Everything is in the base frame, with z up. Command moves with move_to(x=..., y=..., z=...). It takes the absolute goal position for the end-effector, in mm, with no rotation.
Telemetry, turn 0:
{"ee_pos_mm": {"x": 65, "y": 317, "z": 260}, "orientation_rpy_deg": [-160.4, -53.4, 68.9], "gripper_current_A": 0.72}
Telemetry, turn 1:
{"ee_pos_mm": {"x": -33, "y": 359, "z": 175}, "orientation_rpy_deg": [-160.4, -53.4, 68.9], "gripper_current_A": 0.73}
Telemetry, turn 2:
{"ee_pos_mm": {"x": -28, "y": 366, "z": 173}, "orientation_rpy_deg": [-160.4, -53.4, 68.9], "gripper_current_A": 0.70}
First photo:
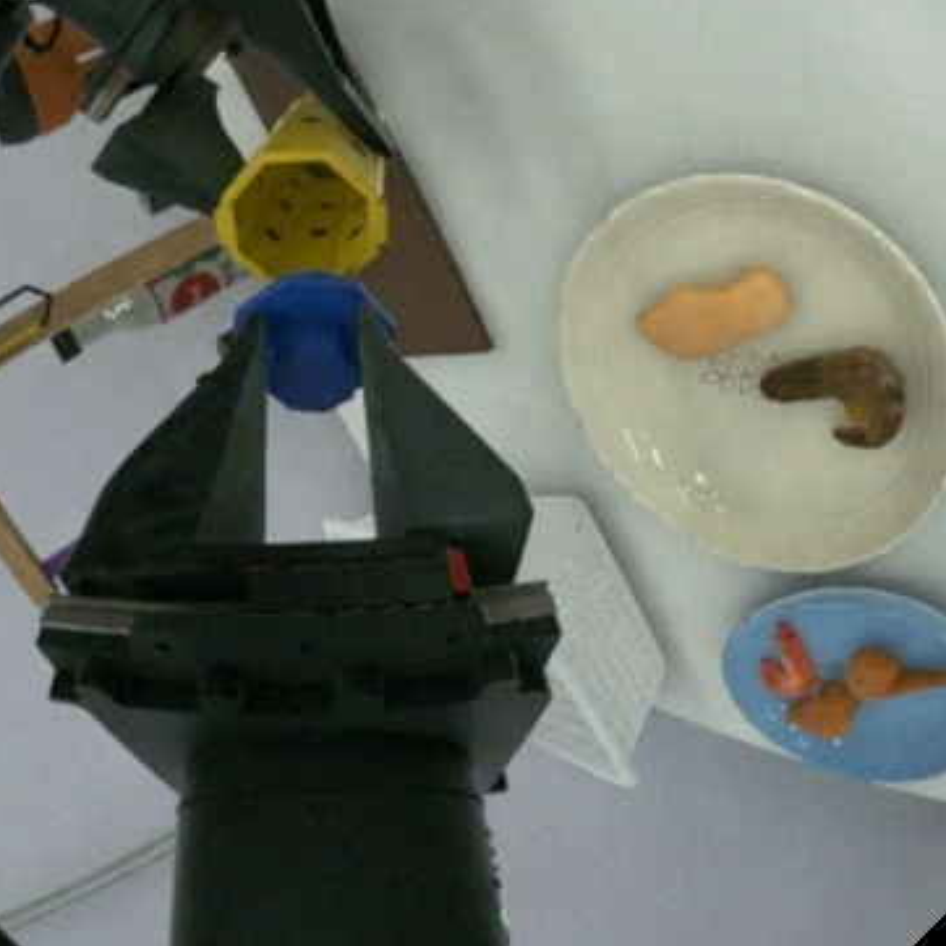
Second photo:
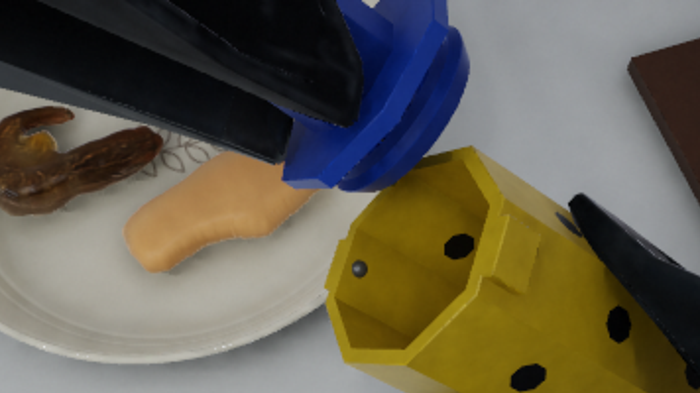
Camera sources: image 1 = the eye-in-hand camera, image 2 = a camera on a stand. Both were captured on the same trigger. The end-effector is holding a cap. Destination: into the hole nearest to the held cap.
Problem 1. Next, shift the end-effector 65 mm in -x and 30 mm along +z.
move_to(x=-93, y=366, z=203)
